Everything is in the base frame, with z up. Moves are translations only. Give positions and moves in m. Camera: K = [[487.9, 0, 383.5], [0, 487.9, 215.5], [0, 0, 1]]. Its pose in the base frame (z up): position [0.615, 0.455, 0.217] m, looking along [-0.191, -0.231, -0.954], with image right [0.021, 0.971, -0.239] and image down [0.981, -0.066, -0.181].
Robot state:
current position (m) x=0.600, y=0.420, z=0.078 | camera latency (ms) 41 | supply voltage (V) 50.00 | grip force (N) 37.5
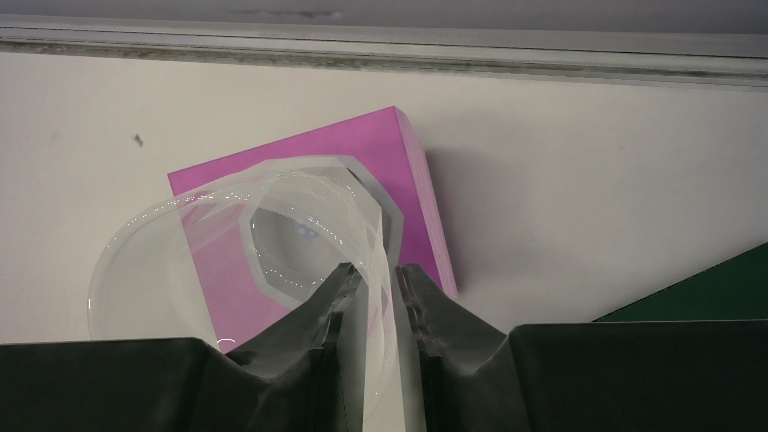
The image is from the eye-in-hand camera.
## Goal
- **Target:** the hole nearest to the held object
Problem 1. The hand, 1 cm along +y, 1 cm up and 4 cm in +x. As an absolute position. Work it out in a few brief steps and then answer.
Now at x=0.600, y=0.420, z=0.078
Move by x=0.040, y=0.010, z=0.010
x: 0.600 + 0.040 = 0.640
y: 0.420 + 0.010 = 0.430
z: 0.078 + 0.010 = 0.088
=> x=0.640, y=0.430, z=0.088
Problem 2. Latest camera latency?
41 ms
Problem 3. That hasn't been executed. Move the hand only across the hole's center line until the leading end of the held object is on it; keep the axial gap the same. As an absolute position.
x=0.610, y=0.415, z=0.075
